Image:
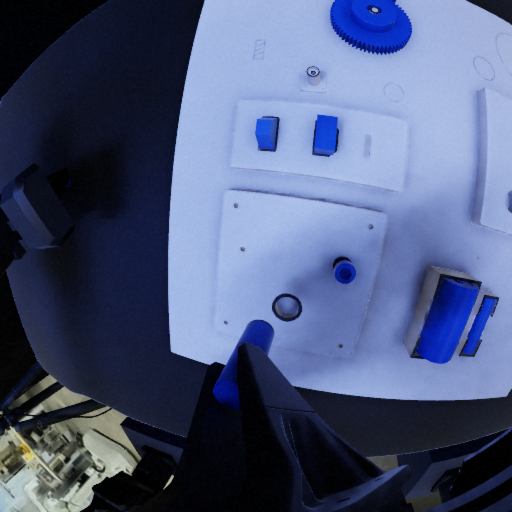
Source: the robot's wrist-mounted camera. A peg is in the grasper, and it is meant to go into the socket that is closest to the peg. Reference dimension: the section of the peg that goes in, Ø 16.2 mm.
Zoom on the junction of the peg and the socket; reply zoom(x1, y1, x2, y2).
zoom(170, 240, 360, 430)
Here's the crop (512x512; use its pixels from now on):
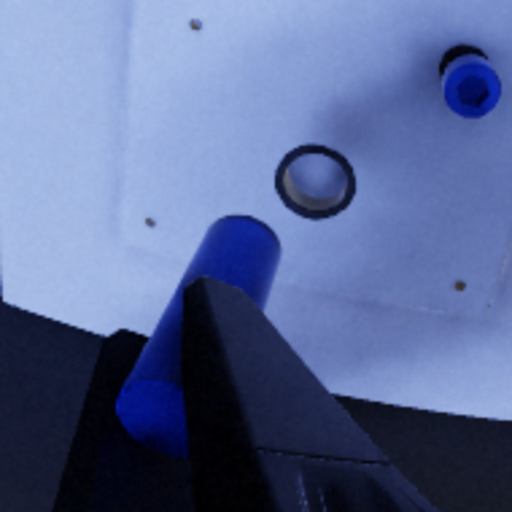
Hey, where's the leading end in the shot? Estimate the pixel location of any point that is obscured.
(242, 247)
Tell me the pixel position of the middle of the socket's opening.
(315, 183)
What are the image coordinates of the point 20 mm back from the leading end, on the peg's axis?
(218, 305)
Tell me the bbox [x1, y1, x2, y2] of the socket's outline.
[284, 153, 347, 211]
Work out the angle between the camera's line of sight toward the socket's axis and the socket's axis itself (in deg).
26
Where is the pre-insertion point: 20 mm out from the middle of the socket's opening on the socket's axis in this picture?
(304, 218)
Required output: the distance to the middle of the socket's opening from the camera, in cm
18.0 cm
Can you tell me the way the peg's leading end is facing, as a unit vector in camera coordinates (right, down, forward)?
[0.23, -0.25, 0.94]
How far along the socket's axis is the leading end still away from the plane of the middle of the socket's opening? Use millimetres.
46.5 mm
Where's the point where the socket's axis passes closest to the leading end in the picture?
(285, 278)
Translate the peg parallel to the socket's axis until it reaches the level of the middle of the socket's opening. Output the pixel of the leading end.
(282, 159)
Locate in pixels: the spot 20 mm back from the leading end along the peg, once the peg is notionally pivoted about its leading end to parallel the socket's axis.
(216, 303)
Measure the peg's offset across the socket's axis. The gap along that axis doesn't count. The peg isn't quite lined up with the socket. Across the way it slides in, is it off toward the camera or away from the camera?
toward
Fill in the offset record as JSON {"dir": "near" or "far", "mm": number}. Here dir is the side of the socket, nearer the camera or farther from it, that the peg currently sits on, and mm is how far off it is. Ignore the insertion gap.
{"dir": "near", "mm": 3.4}
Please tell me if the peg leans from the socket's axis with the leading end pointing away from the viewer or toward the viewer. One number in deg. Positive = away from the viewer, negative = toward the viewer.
-1
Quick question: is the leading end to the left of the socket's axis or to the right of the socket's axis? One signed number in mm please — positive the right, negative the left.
-10.3
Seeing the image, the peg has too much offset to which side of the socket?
The left
